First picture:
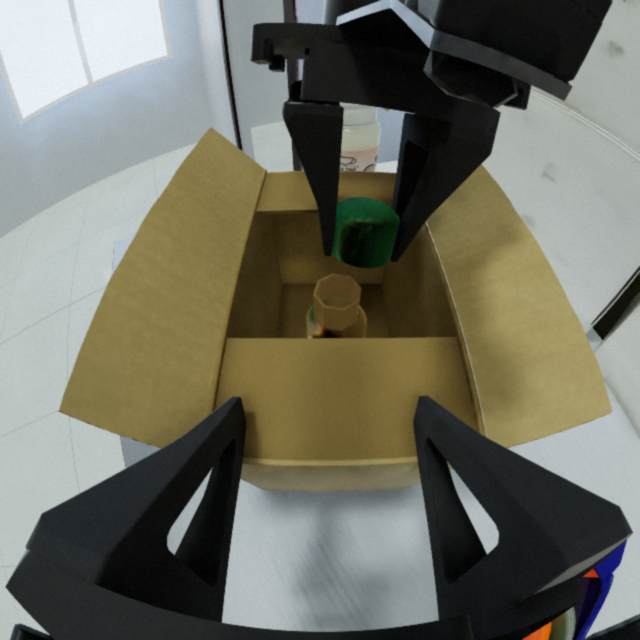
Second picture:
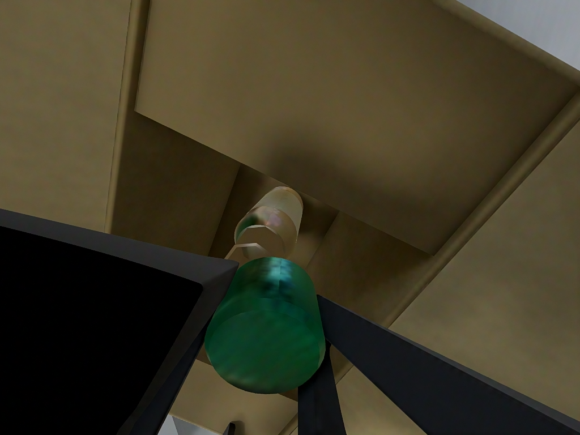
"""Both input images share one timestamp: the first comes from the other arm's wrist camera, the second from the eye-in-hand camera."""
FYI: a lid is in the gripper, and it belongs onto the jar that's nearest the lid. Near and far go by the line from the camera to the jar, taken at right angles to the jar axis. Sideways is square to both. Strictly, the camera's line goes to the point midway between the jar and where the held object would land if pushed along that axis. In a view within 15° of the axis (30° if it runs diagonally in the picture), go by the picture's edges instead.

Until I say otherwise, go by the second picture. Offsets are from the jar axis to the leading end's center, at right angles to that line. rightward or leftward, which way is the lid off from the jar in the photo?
rightward
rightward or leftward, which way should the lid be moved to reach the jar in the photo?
leftward
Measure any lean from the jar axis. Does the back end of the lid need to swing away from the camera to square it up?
Yes
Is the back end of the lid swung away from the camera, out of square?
No
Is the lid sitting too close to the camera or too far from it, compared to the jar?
Too close
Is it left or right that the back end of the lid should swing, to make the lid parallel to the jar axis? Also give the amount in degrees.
5.5° left
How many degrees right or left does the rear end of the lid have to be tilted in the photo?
5.5° left.
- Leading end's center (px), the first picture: (360, 249)
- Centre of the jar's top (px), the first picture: (337, 290)
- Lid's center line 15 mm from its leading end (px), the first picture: (365, 224)
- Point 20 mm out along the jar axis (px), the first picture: (338, 264)
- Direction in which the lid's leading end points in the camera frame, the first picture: [-0.08, 0.66, 0.75]
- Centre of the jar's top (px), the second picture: (250, 267)
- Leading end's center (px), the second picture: (272, 296)
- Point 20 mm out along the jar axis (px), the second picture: (236, 297)
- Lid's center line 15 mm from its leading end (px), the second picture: (268, 330)
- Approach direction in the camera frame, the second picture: [0.10, -0.35, 0.93]
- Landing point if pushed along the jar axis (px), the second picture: (281, 262)
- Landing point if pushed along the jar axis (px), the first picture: (357, 278)
